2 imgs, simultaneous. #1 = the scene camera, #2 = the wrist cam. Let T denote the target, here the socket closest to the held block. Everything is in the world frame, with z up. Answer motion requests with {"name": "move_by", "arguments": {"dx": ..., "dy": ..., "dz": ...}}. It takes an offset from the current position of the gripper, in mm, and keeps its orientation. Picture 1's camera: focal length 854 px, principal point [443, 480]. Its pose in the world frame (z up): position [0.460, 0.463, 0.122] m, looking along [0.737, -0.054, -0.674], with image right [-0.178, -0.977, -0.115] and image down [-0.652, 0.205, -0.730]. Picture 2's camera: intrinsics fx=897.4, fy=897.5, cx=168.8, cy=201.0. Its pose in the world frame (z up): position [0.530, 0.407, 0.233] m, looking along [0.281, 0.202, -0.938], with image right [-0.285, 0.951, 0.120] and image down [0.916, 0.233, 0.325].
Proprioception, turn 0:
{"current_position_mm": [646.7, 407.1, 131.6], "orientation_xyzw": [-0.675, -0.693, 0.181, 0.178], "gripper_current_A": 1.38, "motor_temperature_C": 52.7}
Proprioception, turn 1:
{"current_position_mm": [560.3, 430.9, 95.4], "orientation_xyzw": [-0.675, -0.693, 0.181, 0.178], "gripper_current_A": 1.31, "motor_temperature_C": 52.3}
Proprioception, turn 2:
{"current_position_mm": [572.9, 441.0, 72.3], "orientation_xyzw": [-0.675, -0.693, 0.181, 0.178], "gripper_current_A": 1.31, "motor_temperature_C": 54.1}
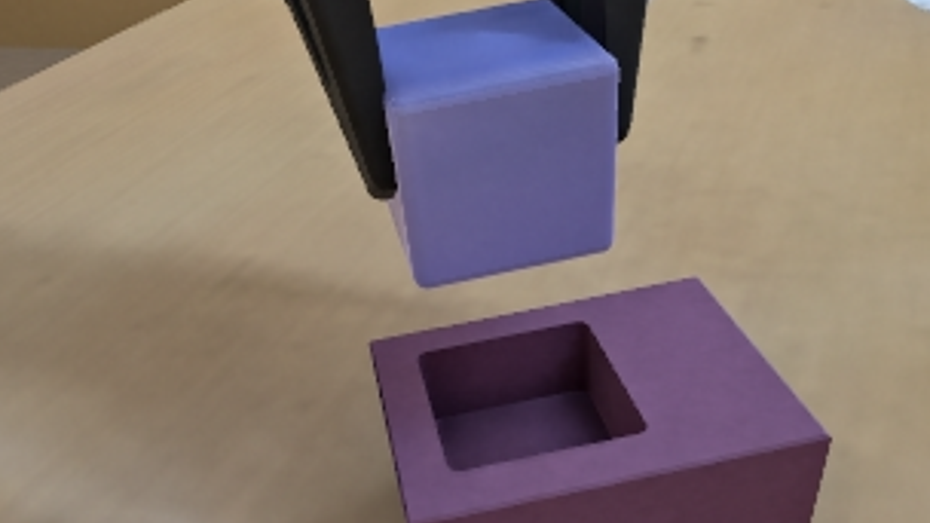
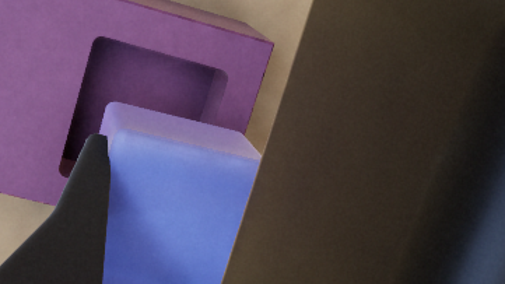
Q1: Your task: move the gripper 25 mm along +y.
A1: {"name": "move_by", "arguments": {"dx": 0.0, "dy": 25.0, "dz": 0.0}}
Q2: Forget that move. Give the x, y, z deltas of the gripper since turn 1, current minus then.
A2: [12.6, 10.1, -23.1]
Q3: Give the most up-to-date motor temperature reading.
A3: 54.1 C
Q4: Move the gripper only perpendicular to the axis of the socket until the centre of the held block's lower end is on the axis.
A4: {"name": "move_by", "arguments": {"dx": -5.8, "dy": -2.0, "dz": 0.0}}
